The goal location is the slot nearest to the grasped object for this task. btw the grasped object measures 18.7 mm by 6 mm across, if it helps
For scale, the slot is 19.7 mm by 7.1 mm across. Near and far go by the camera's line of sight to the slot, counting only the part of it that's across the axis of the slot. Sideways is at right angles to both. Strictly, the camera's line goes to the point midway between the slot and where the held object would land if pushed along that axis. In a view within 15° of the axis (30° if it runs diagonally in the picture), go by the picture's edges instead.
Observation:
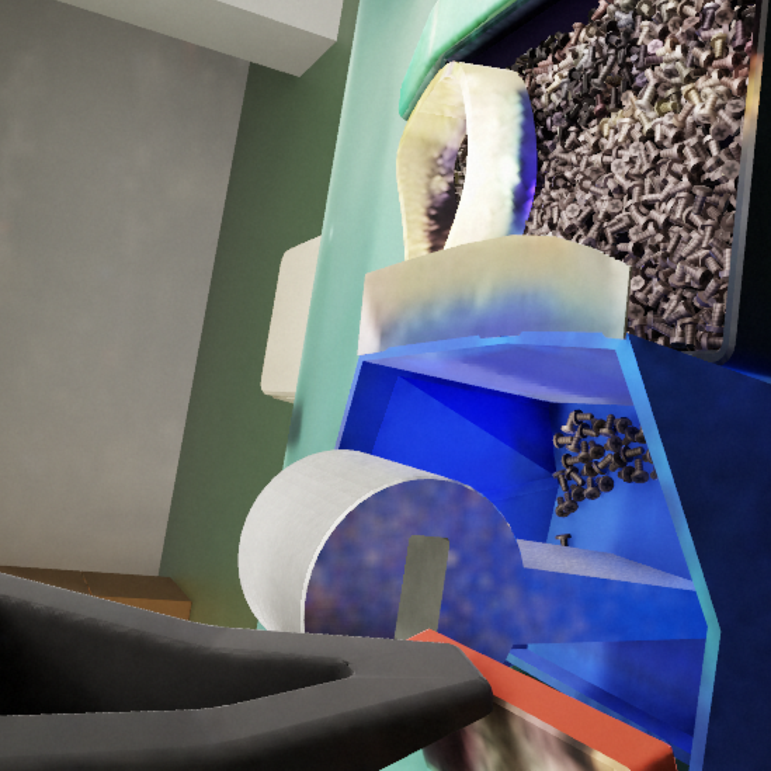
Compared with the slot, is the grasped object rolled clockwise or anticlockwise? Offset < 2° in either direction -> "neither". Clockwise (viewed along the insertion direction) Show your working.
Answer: Across its leading end, its midline runs from (409, 705) to (444, 687)
Matched to the slot, that would run from (408, 696) to (444, 696)
So it's rolled about 24° anticlockwise
So: Anticlockwise
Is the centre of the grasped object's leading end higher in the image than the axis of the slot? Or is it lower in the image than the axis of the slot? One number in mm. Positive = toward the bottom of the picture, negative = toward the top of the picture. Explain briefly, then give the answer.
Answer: Leading end at (426, 696), slot at (420, 601)
Gap along the axis ≈ 8.3 mm
Pushed straight in, it lands at (402, 676)
Its miss has a component of 71.4 px toward the bottom of the picture
Scale that way ≈ 6.89 px/mm
Offset = 71.4 / 6.89 = 10.4 mm
So: 10.4
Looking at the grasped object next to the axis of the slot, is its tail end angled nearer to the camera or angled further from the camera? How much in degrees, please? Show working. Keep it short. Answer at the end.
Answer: Leading end at (426, 696)
20 mm back along its center line: (508, 747)
If it were straight, that would be at (498, 755)
The difference has a component of 5.0 px further from the camera
At about 6.81 px/mm, that's 5.0 / 6.81 = 0.7 mm
Its tail end leans asin(0.7 / 20) = 2° that way, so its leading end points nearer to the camera
So: 2° further
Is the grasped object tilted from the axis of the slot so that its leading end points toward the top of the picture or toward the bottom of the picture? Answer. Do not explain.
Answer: Down
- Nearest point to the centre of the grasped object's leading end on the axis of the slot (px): (445, 616)
